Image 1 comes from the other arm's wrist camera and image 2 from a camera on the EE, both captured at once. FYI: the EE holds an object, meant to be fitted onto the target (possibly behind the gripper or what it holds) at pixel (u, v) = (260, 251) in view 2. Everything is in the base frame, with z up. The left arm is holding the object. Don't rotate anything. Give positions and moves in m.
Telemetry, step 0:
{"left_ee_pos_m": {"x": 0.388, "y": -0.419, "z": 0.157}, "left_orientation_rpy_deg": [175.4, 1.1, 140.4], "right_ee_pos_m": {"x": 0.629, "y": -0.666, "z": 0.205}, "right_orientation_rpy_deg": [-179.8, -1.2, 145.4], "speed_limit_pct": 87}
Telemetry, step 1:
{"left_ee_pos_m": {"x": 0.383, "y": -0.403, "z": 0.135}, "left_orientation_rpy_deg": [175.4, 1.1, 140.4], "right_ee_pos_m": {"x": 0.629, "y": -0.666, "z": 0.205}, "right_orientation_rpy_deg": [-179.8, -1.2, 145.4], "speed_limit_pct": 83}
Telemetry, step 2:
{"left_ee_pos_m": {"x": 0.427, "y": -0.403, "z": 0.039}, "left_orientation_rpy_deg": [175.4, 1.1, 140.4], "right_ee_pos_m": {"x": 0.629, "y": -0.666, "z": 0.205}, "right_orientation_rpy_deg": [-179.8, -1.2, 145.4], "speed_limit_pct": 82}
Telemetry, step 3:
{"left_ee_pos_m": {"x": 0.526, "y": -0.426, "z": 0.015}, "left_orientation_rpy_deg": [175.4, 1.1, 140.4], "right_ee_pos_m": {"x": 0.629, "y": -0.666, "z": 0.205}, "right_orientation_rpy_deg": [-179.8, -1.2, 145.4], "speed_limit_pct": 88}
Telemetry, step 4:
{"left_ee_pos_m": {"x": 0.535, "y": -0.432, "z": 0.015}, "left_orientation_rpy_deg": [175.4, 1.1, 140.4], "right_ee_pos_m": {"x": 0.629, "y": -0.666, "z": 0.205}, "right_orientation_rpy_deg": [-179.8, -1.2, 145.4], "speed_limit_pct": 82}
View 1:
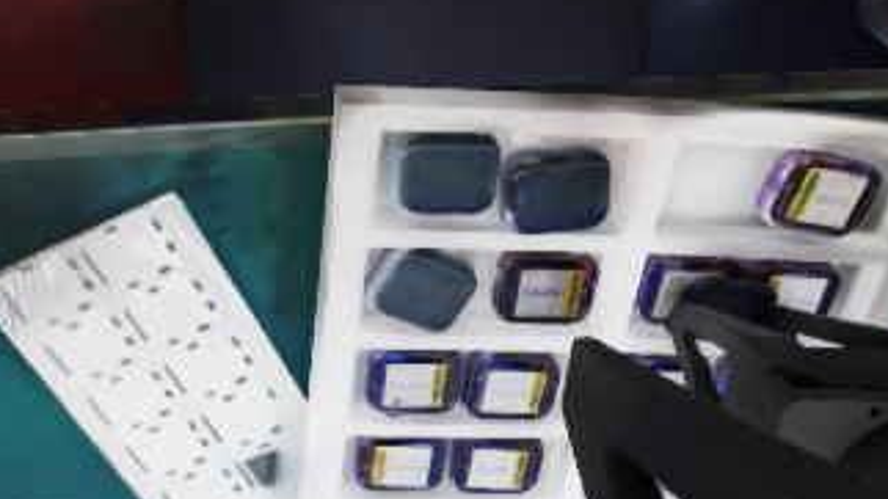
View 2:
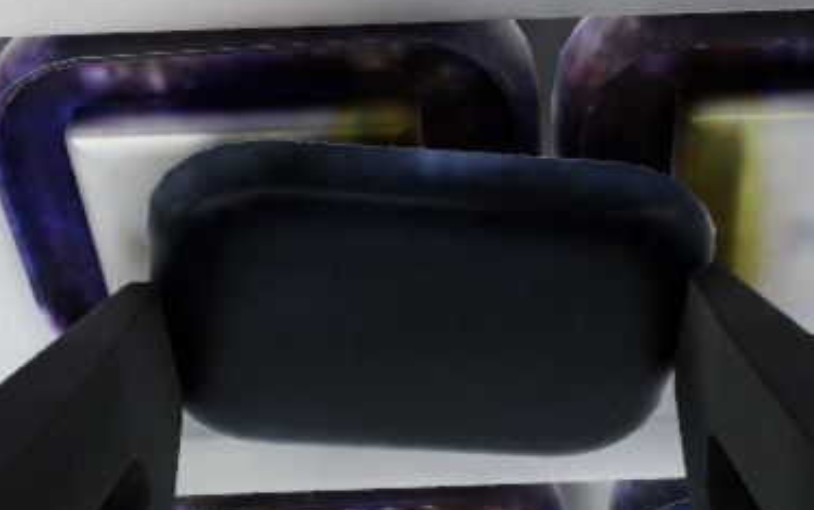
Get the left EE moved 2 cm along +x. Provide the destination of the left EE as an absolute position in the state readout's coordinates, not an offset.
{"x": 0.555, "y": -0.432, "z": 0.015}
